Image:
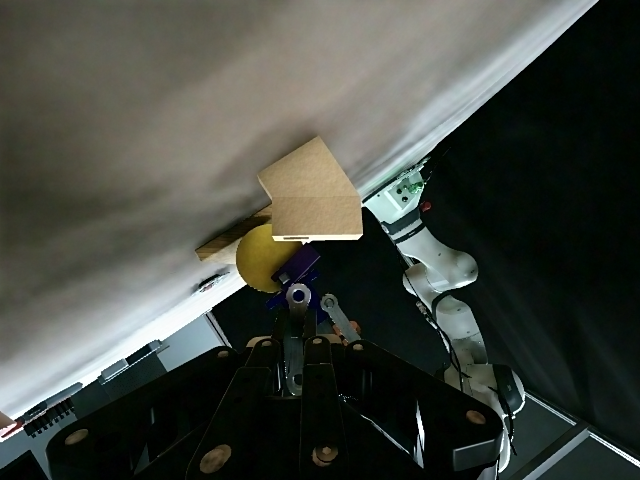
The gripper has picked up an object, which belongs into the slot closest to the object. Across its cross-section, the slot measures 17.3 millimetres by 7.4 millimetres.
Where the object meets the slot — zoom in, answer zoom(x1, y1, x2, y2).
zoom(190, 220, 380, 410)
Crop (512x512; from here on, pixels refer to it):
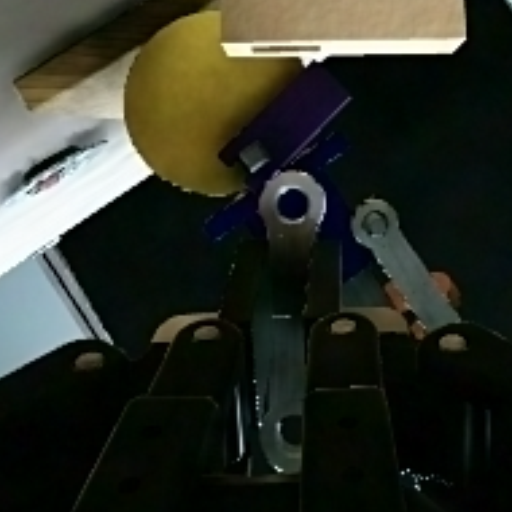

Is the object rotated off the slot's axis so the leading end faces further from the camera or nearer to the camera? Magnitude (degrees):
Nearer, 2°

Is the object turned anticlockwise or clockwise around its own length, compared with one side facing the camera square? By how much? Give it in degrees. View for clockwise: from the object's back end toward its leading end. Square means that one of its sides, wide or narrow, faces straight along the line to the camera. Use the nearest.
Anticlockwise, 5°

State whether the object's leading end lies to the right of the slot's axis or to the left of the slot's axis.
Right

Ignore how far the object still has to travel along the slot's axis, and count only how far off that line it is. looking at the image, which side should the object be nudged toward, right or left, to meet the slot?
left

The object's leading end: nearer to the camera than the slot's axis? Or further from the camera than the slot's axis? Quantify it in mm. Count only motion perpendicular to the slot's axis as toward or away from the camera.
Unclear from this view: probably between 1.0 mm nearer and 11.0 mm further. A closer look or another angle would help.

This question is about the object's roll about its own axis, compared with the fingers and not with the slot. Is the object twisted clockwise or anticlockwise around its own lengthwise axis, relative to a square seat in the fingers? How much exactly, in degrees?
Anticlockwise, 2°

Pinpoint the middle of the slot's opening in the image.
(285, 49)

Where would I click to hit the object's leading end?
(292, 171)

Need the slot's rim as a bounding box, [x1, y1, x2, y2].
[249, 45, 319, 53]

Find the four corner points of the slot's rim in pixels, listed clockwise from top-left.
(249, 46), (319, 45), (319, 52), (252, 53)

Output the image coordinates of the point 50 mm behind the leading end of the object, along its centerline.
(295, 387)

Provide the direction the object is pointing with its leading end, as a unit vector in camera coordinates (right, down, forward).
[-0.03, -0.98, 0.20]

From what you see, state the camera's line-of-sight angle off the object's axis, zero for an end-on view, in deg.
88°

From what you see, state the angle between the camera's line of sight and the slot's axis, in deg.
76°

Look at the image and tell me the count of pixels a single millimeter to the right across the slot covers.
4.0

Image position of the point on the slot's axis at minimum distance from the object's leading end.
(286, 170)

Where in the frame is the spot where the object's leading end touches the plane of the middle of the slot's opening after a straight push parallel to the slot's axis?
(291, 52)

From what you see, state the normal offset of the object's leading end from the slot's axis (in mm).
4.0 mm
